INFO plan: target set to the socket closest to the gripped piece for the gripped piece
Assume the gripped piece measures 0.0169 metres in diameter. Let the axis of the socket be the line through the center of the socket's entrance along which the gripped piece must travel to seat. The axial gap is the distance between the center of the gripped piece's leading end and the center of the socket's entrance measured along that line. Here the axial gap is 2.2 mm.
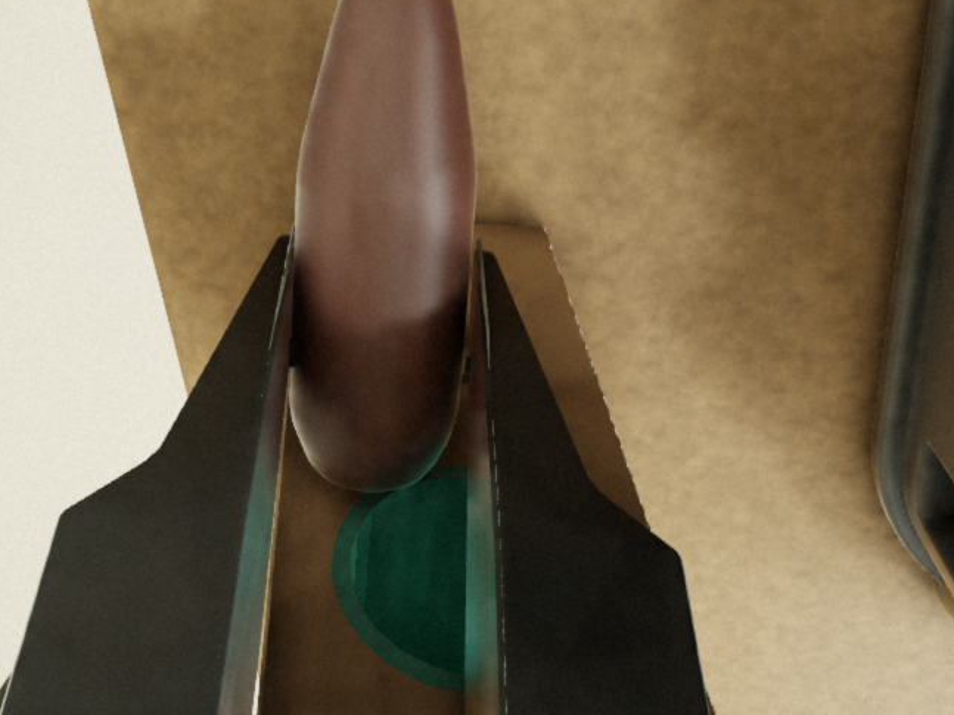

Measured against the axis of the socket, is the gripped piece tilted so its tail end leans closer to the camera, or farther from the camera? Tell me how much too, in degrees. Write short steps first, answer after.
If it were straight, the gripped piece would be seen about 45° from end-on
It's seen about 57° from end-on
Its tail end leans 57 - 45 = 12° farther from the camera, so its leading end points closer to the camera
Final answer: 12° farther
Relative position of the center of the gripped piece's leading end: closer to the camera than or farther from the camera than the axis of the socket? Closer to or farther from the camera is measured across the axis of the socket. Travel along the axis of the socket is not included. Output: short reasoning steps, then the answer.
Leading end at (370, 463), socket at (466, 565)
Gap along the axis ≈ 2.2 mm
Pushed straight in, it lands at (369, 479)
Its miss has a component of 72.2 px farther from the camera
Scale that way ≈ 8.01 px/mm
Offset = 72.2 / 8.01 = 9.0 mm
Final answer: Farther
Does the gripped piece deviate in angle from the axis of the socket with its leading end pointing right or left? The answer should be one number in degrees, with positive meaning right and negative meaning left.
2
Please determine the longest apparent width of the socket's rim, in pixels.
237
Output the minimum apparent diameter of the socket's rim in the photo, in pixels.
192
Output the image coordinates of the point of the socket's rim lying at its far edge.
(470, 478)
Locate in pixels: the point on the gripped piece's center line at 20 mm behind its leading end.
(381, 282)
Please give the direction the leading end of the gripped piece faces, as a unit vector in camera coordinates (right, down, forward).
[-0.06, 0.97, 0.25]
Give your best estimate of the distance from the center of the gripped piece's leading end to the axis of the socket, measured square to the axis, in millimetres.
13.8
